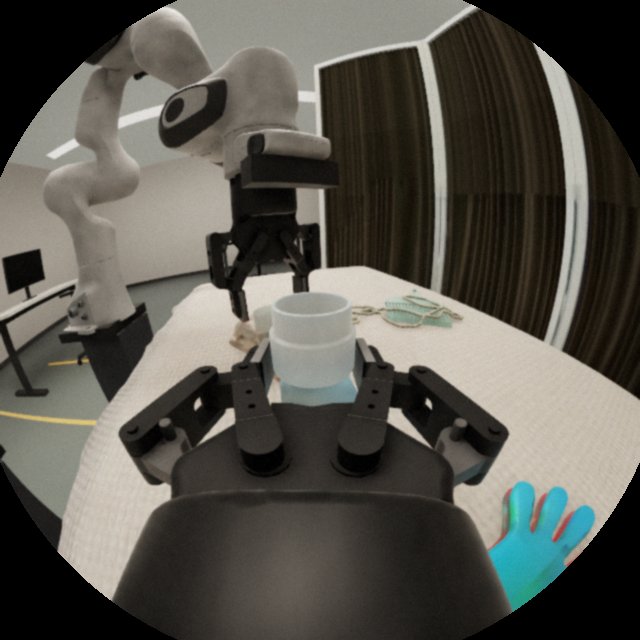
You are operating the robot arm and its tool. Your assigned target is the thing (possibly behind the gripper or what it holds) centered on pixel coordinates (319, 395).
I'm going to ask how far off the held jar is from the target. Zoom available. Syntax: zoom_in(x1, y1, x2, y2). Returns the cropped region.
zoom_in(210, 280, 390, 460)
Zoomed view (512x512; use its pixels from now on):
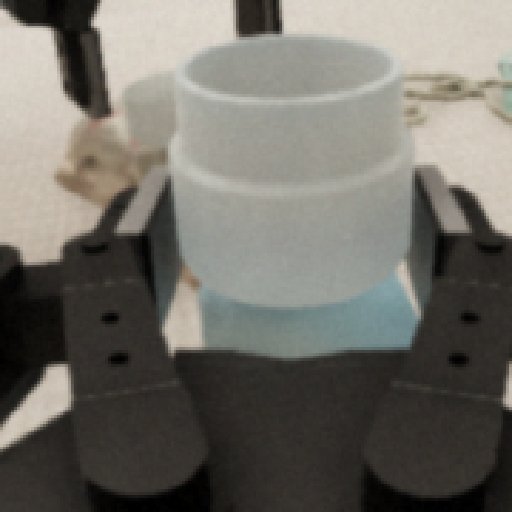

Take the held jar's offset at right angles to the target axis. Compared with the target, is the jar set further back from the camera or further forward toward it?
Further back

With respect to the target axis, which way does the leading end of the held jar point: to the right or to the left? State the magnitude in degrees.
Left, 1°

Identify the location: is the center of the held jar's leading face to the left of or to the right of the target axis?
Left

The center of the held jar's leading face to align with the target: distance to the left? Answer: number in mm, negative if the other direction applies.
-2.6
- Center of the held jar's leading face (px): (295, 241)
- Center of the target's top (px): (312, 328)
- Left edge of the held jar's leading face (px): (182, 244)
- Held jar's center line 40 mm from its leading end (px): (288, 66)
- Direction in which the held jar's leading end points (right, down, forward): [0.02, 0.93, 0.36]
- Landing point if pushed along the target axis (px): (300, 320)
